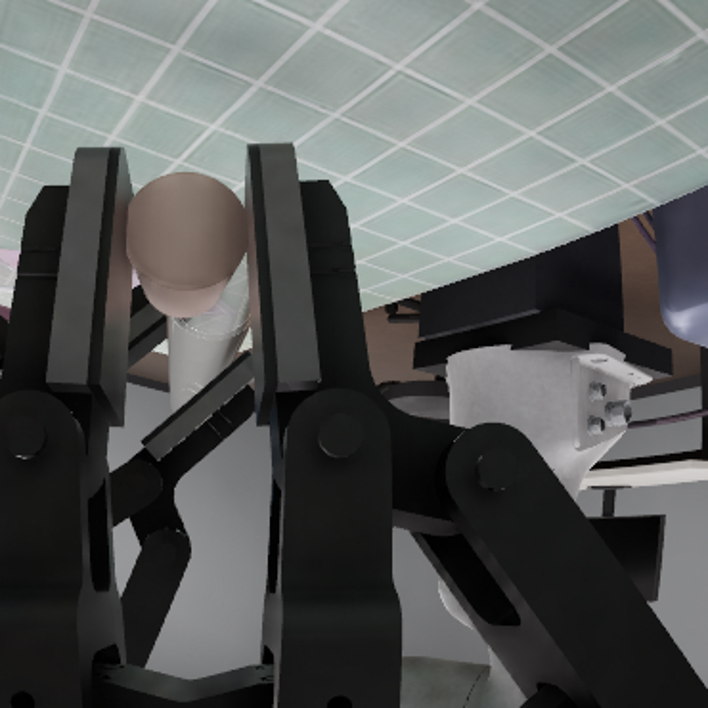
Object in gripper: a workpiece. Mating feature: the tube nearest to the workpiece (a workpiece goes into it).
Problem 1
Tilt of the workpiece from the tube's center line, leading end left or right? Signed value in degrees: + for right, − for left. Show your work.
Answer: Leading end at [182, 279]
20 mm back along its center line: [185, 244]
If it were straight, that would be at [184, 244]
The difference has a component of 0.7 px right
At about 6.15 px/mm, that's 0.7 / 6.15 = 0.1 mm
Its back end leans asin(0.1 / 20) = 0° that way
Answer: 0
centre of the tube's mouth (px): [213, 290]
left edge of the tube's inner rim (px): [170, 285]
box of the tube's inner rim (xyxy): [170, 250, 256, 332]
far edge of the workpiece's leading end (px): [187, 241]
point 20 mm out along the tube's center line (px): [219, 258]
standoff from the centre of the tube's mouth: 4.5 mm
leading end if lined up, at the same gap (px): [214, 284]
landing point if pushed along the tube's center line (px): [182, 286]
